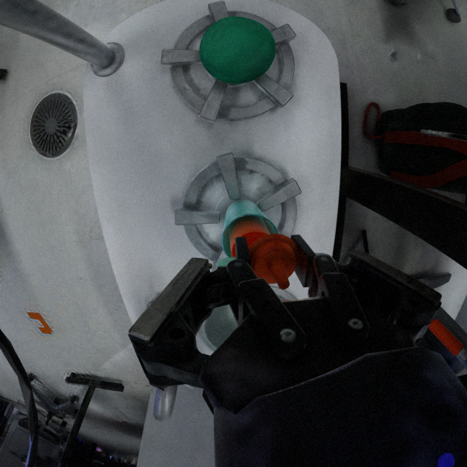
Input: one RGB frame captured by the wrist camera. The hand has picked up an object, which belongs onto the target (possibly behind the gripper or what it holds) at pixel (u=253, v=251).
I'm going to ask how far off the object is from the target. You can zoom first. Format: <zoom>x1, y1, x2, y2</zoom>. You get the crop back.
<zoom>180, 170, 320, 310</zoom>
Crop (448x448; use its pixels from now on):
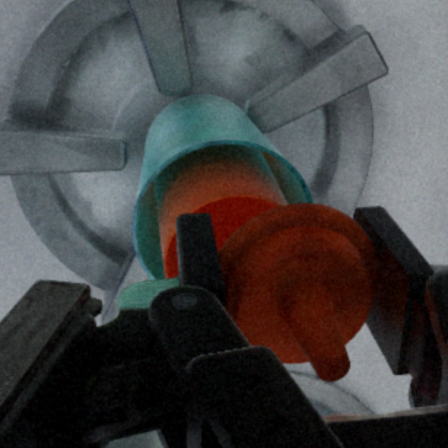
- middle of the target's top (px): (235, 261)
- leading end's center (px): (292, 279)
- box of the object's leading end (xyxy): [208, 203, 373, 348]
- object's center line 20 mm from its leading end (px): (319, 336)
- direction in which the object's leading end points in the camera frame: [-0.11, -0.44, 0.89]
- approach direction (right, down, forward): [-0.05, -0.38, 0.92]
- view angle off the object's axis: 35.6°
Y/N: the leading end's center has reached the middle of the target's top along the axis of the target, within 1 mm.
no
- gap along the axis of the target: 27 mm
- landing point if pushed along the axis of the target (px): (271, 225)
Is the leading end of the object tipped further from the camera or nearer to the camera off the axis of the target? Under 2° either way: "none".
nearer
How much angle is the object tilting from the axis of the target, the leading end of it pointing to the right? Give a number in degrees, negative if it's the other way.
-2.2
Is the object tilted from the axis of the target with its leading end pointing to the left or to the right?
left
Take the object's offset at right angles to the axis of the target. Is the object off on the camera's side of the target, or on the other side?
the camera's side
